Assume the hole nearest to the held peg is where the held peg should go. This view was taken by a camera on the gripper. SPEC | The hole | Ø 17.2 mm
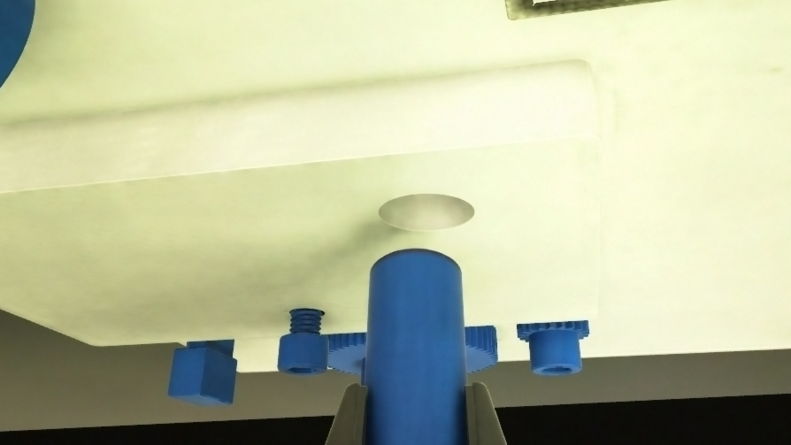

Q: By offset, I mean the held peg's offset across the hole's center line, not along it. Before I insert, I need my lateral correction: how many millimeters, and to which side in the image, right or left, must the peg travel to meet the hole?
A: 1.9 mm, right

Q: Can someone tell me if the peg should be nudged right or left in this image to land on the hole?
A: It should be nudged right.

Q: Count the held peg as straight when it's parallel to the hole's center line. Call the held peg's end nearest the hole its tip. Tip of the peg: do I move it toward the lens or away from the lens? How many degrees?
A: Toward the lens, 16°

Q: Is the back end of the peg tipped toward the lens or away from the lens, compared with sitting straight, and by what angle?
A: Toward the lens, 16°

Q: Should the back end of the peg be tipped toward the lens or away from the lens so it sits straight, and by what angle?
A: Away from the lens, 16°

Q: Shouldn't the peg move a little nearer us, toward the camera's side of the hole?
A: No

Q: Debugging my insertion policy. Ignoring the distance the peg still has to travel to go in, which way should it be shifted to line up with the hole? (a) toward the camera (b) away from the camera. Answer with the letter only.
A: b

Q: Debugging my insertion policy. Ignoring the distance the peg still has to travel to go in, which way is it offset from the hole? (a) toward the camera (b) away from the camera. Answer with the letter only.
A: a
